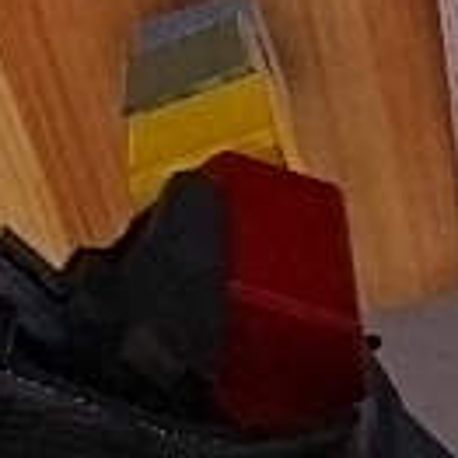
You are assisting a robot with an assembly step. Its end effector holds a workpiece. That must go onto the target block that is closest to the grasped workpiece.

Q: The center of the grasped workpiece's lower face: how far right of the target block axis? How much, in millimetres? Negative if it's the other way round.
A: 3

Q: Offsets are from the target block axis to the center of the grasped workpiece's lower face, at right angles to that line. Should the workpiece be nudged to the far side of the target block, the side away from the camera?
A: Yes

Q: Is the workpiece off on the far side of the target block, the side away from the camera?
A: No

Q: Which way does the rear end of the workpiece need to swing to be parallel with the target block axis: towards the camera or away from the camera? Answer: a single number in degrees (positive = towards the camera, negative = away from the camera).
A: 0

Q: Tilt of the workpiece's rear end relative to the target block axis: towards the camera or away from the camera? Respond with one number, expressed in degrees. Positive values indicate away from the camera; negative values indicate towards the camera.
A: 0
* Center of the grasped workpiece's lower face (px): [244, 251]
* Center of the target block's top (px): [227, 221]
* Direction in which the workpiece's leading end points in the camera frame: [0.01, -0.57, 0.82]
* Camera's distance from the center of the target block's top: 24.6 cm
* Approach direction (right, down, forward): [-0.03, -0.56, 0.83]
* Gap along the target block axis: 17 mm
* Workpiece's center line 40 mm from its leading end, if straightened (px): [258, 392]
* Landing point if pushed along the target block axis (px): [239, 201]
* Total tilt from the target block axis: 3 degrees
